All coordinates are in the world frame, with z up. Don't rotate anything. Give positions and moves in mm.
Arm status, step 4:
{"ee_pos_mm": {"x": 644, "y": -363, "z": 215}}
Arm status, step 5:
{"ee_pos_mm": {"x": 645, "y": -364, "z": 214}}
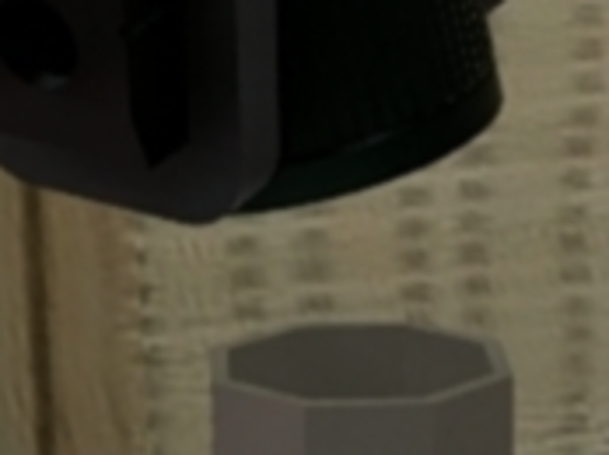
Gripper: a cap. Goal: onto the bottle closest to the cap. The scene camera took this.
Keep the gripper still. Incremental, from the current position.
{"x": 0, "y": 0, "z": 0}
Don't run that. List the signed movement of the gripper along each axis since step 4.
{"x": 1, "y": -1, "z": -1}
